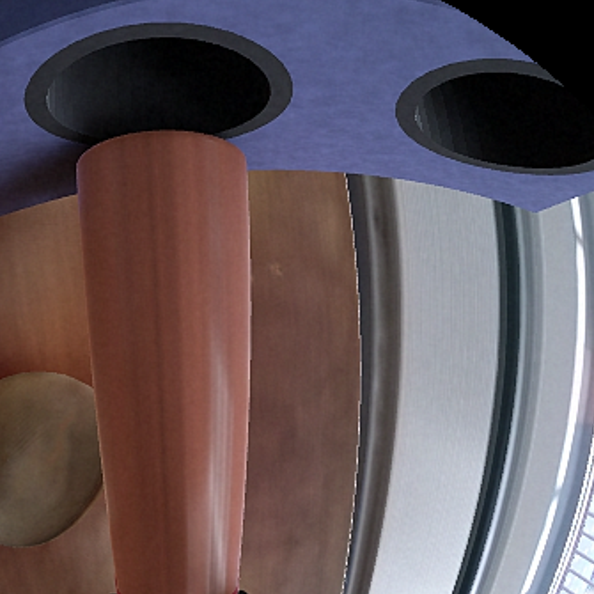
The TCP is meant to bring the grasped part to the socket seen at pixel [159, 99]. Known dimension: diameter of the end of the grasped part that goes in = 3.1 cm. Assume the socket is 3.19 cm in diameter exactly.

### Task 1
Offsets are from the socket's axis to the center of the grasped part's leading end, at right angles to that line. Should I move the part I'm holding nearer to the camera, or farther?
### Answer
I should move it nearer.
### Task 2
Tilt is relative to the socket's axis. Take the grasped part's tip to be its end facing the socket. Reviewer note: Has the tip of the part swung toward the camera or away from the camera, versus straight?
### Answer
The tip has swung 6.4° toward the camera.
